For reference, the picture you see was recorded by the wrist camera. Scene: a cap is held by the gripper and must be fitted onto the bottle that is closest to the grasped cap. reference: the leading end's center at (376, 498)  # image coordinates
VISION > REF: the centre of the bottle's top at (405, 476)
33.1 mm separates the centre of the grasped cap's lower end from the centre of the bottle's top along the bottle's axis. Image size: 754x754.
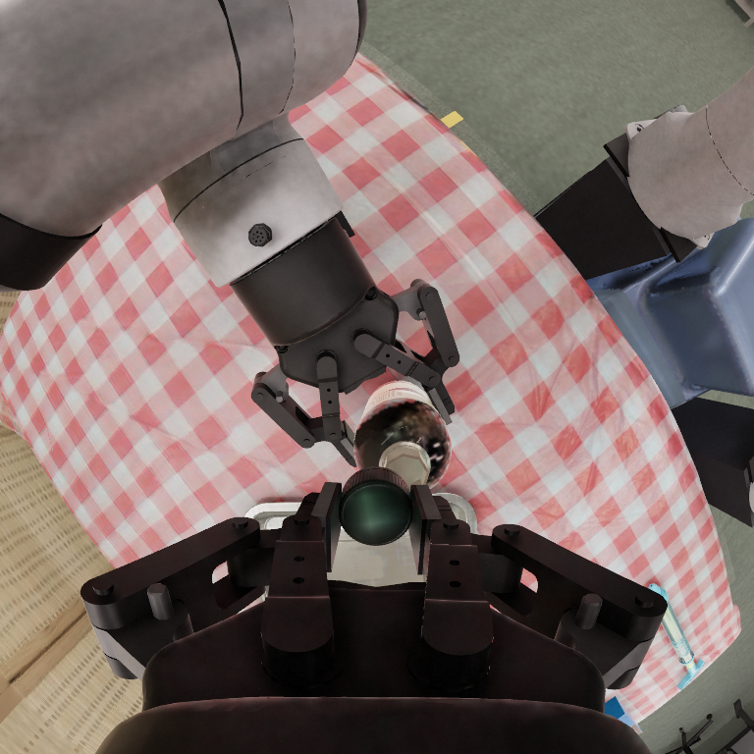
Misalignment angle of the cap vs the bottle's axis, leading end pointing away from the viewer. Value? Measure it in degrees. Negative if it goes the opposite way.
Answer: 0
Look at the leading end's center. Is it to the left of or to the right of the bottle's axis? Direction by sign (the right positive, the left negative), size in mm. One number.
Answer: -14.2
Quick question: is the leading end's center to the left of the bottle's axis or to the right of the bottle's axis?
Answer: left
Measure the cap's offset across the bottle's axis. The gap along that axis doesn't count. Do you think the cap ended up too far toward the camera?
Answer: Yes
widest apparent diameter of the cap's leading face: 69 px
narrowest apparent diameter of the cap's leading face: 62 px
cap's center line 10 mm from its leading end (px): (375, 507)
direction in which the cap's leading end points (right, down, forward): [0.00, -0.08, 1.00]
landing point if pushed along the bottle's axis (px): (378, 473)
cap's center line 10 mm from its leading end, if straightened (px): (375, 508)
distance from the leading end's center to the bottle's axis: 14.4 mm
